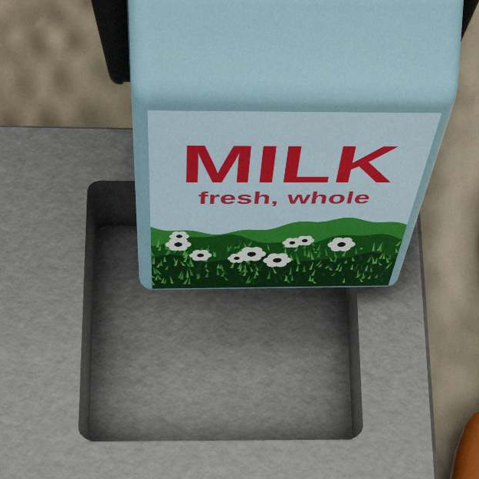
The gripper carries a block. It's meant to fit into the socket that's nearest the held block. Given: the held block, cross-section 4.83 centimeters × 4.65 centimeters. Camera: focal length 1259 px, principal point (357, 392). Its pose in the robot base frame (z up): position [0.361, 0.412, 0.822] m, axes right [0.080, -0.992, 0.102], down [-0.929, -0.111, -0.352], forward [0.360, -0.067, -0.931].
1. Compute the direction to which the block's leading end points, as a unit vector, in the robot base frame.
[-0.08, 0.03, -1.00]
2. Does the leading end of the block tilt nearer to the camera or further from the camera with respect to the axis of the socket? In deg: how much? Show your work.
If it were straight, the block would be seen about 30° from end-on
It's seen about 35° from end-on
Its top leans 35 - 30 = 5° further from the camera, so its leading end points nearer to the camera
So: Nearer, 5°
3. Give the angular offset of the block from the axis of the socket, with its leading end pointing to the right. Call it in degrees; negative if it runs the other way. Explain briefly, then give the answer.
Leading end at (262, 179)
30 mm back along its center line: (274, 75)
If it were straight, that would be at (268, 87)
The difference has a component of 5.8 px to the right
At about 6.06 px/mm, that's 5.8 / 6.06 = 1.0 mm
Its top leans asin(1.0 / 30) = 2° that way, so its leading end points to the left
So: -2
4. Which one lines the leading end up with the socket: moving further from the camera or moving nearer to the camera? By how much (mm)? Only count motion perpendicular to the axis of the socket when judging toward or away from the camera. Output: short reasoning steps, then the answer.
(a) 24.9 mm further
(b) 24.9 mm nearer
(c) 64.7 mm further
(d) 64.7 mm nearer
Leading end at (262, 179), socket at (221, 306)
Gap along the axis ≈ 3.0 mm
Pushed straight in, it lands at (262, 187)
Its miss has a component of 120.2 px further from the camera
Scale that way ≈ 4.82 px/mm
Offset = 120.2 / 4.82 = 24.9 mm
So: b
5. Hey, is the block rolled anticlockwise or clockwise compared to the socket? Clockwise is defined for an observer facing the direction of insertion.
Anticlockwise
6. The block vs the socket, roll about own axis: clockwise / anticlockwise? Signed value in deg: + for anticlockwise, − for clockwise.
2
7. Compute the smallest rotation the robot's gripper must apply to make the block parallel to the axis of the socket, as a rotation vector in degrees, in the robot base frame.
[-1, -5, 0]
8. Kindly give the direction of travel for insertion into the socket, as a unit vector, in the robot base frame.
[0.00, 0.00, -1.00]
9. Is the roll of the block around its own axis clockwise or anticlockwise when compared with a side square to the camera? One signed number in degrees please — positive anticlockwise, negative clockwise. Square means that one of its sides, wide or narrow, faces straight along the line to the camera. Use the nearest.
9
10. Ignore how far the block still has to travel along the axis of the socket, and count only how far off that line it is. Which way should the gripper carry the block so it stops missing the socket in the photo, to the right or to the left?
It should carry it to the left.
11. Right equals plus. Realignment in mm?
-6.7 mm
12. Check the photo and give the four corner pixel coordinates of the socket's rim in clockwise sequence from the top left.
(87, 180), (351, 184), (363, 439), (77, 441)
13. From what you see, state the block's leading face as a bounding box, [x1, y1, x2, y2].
[135, 75, 397, 293]
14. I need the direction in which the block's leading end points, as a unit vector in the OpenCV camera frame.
[-0.13, 0.42, 0.90]
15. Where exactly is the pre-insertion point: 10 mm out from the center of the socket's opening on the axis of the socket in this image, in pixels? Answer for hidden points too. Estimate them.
(221, 282)
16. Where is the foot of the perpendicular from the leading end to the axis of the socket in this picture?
(221, 299)
